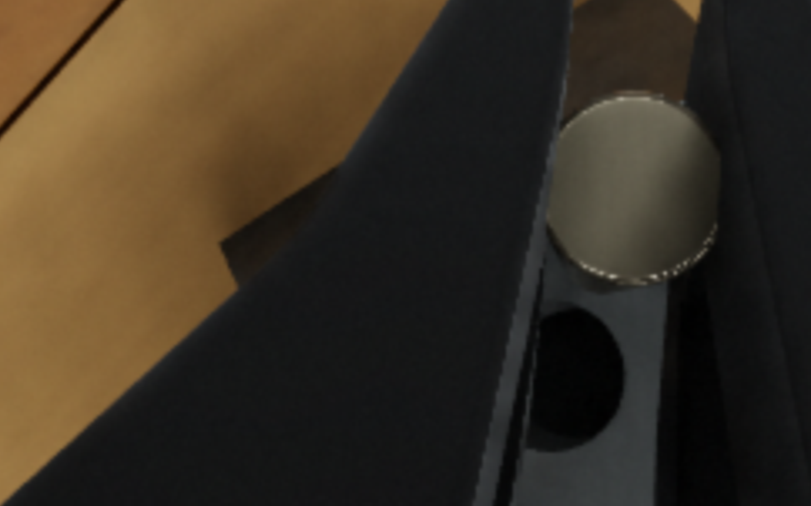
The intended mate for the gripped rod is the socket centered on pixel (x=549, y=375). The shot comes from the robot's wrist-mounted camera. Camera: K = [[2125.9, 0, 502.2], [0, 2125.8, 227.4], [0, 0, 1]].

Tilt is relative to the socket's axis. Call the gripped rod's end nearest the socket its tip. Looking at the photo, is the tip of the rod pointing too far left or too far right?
It's pointing too far left.
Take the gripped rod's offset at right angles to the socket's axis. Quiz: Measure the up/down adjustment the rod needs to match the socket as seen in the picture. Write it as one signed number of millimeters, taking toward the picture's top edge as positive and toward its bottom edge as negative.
-7.3 mm
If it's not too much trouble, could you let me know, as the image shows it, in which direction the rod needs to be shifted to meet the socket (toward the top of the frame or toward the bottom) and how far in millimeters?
Toward the bottom of the frame, 7.3 mm
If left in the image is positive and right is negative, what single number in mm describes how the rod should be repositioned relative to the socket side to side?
+3.4 mm
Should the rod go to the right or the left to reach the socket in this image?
The left
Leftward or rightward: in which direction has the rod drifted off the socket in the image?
Rightward
